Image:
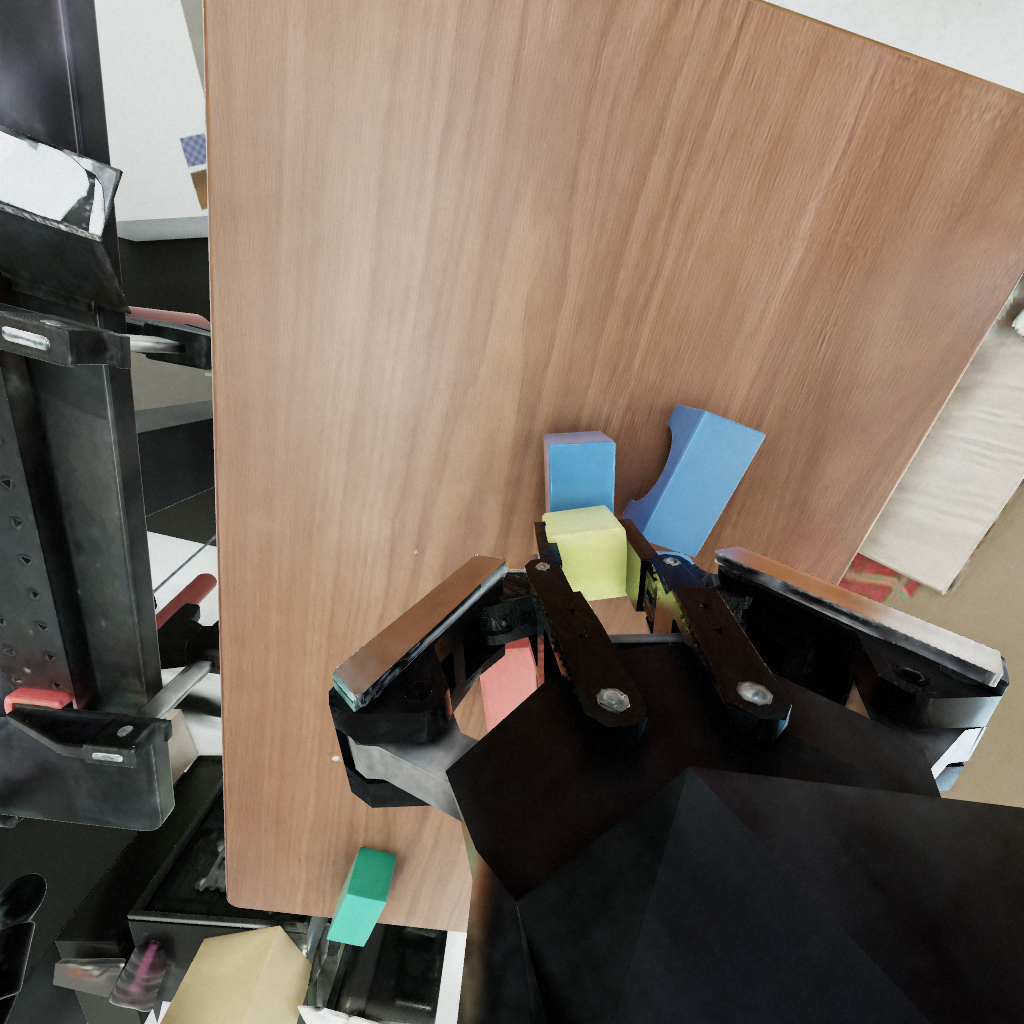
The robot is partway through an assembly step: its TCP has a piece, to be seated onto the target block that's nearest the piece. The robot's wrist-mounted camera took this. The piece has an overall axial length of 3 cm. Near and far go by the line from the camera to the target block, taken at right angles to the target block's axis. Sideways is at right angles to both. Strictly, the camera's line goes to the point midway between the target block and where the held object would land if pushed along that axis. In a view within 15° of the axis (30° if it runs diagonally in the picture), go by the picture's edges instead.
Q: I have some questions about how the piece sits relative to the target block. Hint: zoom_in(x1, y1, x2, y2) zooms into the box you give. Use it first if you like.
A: zoom_in(460, 360, 730, 630)
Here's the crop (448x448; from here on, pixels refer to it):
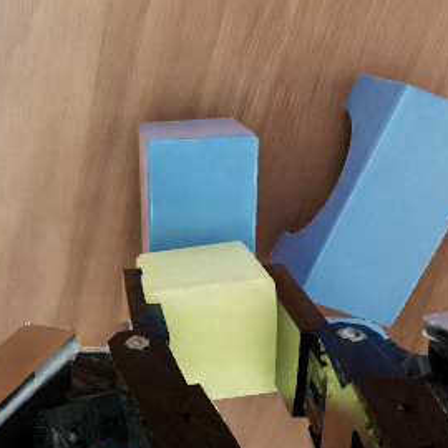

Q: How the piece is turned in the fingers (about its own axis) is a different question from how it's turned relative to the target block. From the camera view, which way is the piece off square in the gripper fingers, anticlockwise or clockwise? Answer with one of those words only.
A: anticlockwise

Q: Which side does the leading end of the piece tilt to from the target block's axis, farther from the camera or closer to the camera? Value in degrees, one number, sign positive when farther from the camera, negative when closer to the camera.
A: 3

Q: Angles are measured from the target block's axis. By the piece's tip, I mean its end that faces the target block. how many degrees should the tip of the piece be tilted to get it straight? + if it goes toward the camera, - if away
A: +3°

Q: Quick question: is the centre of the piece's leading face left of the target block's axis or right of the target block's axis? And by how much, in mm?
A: 7 mm left

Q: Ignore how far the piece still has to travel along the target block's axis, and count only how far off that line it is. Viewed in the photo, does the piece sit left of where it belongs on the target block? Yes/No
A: Yes

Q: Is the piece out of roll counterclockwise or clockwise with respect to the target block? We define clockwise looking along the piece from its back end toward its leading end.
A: counterclockwise

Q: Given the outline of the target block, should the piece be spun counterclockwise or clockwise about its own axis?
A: clockwise

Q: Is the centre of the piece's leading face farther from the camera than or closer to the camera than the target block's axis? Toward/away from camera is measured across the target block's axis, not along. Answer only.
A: farther

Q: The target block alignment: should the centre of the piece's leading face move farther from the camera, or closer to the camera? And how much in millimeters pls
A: 11 mm closer

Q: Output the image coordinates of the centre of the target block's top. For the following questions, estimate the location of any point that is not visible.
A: (202, 250)

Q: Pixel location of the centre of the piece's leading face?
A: (194, 296)

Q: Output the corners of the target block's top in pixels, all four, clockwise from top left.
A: (146, 140), (260, 133), (252, 347), (151, 353)

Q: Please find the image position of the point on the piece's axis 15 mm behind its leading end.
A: (205, 318)

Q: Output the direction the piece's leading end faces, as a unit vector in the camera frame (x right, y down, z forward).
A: [-0.01, -0.30, 0.95]

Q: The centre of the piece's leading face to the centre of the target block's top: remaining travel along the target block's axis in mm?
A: 1 mm

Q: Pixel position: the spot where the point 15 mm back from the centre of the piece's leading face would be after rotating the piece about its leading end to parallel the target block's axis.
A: (205, 321)

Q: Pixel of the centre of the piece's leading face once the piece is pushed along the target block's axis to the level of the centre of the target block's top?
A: (194, 294)
